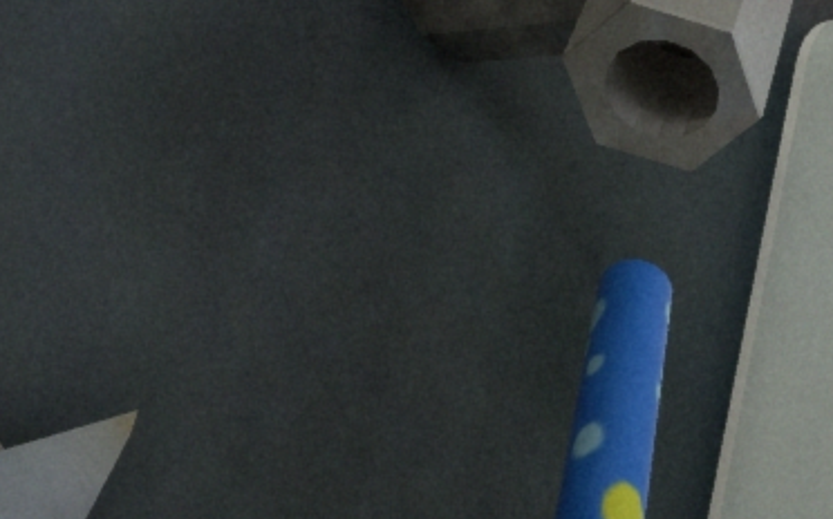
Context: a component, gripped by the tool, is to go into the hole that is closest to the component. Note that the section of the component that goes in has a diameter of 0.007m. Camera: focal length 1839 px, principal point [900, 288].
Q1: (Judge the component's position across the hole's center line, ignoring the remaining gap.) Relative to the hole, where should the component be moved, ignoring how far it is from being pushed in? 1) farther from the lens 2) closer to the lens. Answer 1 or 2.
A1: 2
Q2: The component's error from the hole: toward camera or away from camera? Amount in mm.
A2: Away from camera, 13.4 mm.
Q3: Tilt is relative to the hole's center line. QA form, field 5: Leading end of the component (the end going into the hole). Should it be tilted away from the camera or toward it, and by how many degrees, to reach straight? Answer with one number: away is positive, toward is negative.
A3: -9°
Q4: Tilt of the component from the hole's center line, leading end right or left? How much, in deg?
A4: left, 5°
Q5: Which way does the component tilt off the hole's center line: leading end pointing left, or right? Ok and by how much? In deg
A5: left, 5°
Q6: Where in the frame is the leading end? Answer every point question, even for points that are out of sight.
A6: [635, 290]
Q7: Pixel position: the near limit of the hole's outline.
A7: [676, 43]
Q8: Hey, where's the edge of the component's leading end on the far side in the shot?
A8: [625, 320]
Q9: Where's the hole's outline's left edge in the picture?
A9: [605, 70]
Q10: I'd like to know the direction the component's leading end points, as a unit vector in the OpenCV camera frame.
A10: [-0.04, -0.53, 0.84]
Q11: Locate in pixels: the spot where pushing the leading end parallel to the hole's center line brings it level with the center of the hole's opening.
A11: [661, 207]
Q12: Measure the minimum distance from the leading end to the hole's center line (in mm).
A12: 13.9 mm
